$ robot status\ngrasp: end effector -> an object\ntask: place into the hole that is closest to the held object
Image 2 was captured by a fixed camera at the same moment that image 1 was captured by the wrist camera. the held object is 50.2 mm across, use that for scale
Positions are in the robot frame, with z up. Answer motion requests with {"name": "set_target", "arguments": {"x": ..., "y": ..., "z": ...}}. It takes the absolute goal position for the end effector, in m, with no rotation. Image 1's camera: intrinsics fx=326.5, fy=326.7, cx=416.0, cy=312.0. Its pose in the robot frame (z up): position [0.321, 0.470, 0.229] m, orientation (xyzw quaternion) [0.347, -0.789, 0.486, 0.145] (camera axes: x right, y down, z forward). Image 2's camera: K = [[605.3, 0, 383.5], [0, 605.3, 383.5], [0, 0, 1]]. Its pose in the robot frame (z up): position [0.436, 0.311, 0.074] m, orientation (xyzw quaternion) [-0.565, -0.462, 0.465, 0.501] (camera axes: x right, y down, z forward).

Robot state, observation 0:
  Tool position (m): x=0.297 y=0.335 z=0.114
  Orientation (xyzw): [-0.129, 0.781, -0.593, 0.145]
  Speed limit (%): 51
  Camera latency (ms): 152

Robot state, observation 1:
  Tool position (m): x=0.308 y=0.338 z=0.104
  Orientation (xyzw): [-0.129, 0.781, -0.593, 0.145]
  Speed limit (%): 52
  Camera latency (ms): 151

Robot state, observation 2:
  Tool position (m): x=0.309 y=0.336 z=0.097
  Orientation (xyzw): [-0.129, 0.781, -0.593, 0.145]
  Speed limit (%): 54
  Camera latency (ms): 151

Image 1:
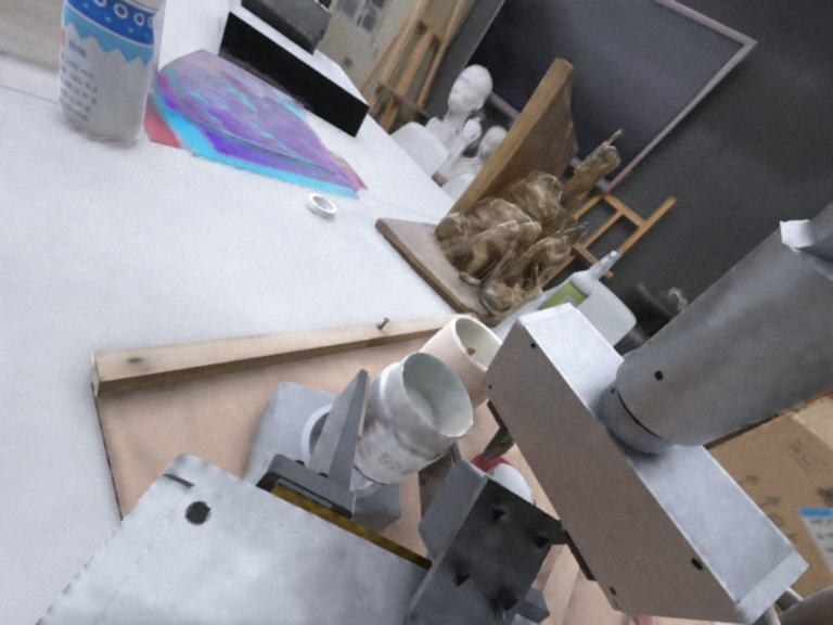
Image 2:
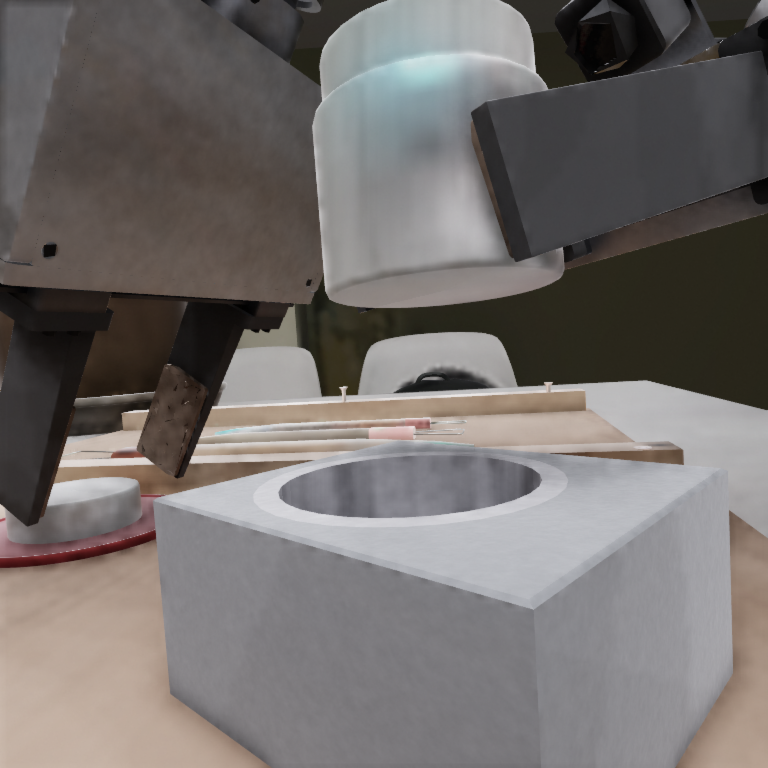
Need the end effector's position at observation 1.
x=0.308 y=0.338 z=0.104

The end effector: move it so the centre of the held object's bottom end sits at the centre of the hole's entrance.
{"name": "set_target", "arguments": {"x": 0.317, "y": 0.325, "z": 0.058}}

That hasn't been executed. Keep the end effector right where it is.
{"name": "set_target", "arguments": {"x": 0.309, "y": 0.336, "z": 0.097}}
